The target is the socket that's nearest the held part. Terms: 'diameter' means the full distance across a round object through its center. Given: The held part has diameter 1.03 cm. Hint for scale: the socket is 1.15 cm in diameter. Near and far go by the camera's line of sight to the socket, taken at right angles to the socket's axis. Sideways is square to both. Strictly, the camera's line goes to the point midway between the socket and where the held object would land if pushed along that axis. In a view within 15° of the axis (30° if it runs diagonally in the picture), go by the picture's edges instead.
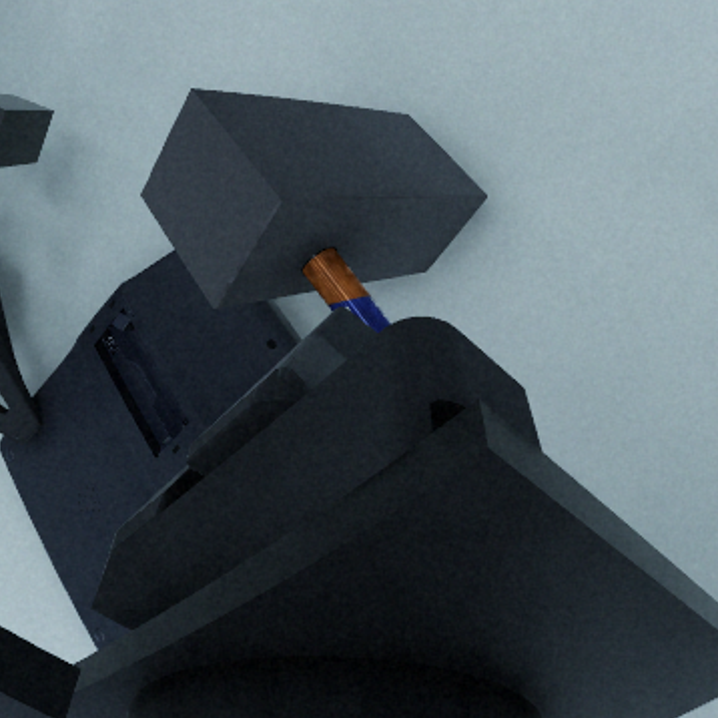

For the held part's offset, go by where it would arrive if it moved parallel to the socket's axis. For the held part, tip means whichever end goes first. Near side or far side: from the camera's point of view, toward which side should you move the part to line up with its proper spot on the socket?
Far side

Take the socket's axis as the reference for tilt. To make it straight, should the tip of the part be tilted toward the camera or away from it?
The tip should be tilted 10° away from the camera.

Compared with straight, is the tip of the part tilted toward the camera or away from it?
The tip is tilted 10° toward the camera.

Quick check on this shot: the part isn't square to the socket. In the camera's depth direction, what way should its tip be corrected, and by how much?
Away from the camera, 10°
